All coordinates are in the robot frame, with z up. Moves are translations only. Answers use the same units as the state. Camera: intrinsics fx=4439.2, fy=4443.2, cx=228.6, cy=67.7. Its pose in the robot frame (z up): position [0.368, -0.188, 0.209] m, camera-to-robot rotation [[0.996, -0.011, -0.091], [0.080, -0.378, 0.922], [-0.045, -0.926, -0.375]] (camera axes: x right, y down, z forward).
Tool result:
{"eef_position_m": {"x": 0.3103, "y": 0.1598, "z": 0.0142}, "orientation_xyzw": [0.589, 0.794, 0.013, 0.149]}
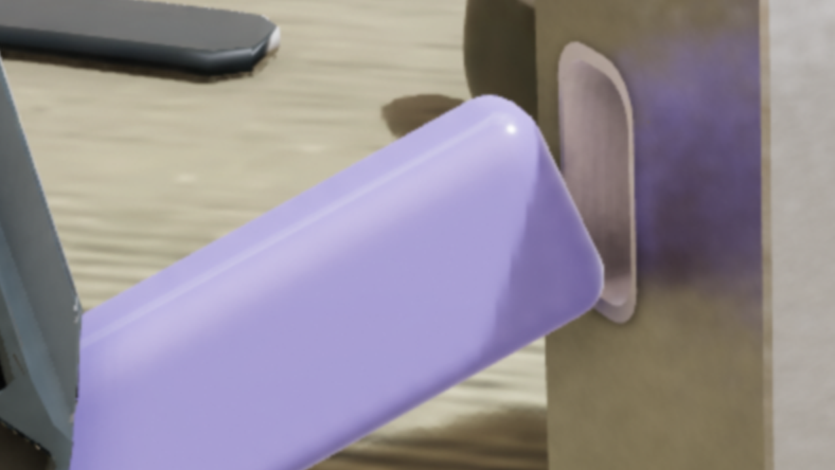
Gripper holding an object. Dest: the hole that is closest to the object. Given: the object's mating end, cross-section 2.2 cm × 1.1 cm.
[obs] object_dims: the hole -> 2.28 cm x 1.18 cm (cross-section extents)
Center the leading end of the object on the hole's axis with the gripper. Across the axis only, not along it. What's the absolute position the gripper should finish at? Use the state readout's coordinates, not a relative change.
{"x": 0.3100, "y": 0.1603, "z": 0.0135}
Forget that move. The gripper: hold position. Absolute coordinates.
{"x": 0.3103, "y": 0.1598, "z": 0.0142}
